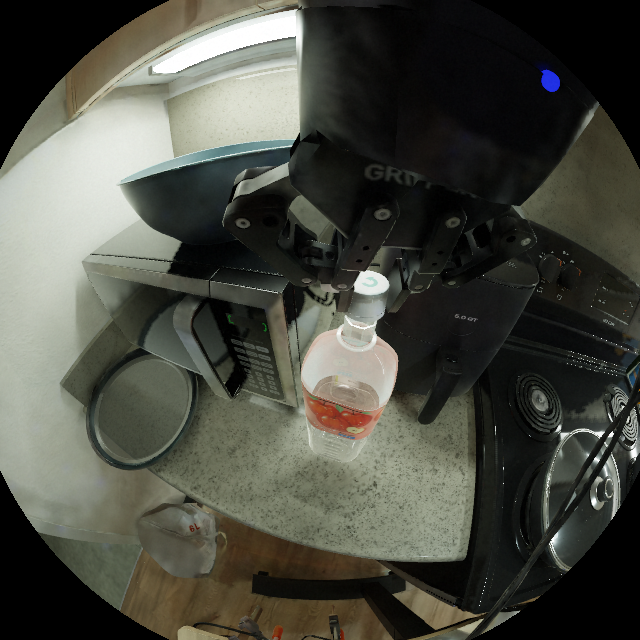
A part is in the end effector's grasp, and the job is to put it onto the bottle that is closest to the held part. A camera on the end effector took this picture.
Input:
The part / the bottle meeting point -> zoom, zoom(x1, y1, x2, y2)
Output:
zoom(320, 260, 420, 360)
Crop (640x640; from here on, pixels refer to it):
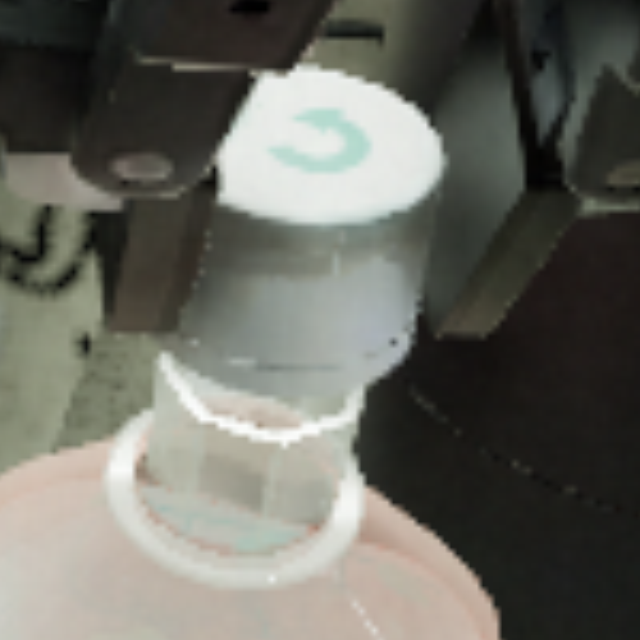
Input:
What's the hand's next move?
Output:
It's lined up and straight, so slide it straight on.
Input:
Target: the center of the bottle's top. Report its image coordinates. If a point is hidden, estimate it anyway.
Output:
[267, 364]
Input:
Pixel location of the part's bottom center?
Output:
[277, 306]
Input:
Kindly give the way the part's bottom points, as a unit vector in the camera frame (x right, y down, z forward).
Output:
[0.00, 0.72, 0.69]
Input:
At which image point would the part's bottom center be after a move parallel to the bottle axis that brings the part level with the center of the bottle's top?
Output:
[266, 365]
